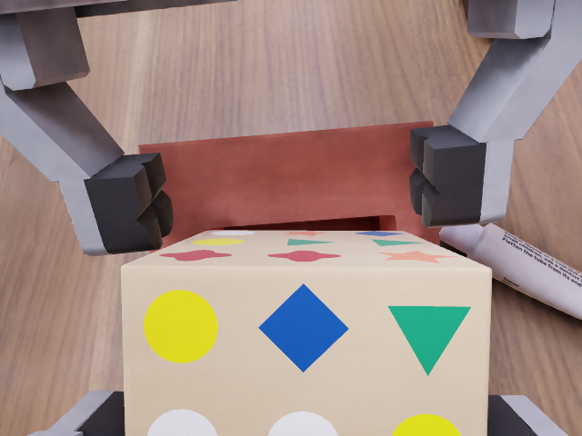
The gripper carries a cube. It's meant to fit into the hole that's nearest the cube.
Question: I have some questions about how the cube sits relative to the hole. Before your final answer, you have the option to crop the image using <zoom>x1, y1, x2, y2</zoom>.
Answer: <zoom>120, 106, 450, 436</zoom>
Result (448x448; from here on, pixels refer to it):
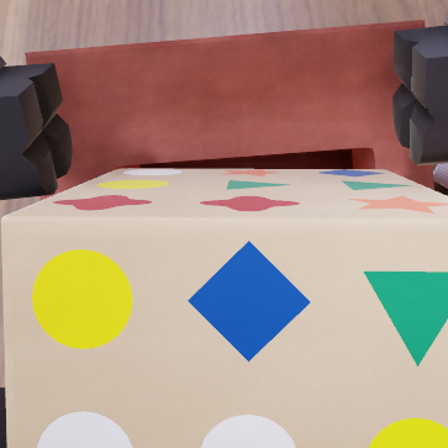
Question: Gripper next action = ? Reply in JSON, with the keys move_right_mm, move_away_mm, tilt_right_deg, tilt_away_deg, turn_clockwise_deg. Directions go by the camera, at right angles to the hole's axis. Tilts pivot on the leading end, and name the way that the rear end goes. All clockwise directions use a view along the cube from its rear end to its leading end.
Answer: {"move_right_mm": 0.4, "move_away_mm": -0.8, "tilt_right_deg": 0, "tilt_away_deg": 0, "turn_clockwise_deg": -4}
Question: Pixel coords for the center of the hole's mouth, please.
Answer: [252, 284]
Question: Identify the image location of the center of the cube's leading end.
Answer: [250, 301]
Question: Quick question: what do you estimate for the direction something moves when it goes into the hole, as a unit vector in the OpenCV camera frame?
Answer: [0.03, -0.07, 1.00]
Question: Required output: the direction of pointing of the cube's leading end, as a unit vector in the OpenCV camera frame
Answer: [0.04, -0.07, 1.00]
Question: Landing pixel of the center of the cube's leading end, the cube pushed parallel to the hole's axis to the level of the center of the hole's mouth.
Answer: [250, 288]
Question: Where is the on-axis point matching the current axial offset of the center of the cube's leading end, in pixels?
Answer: [252, 297]
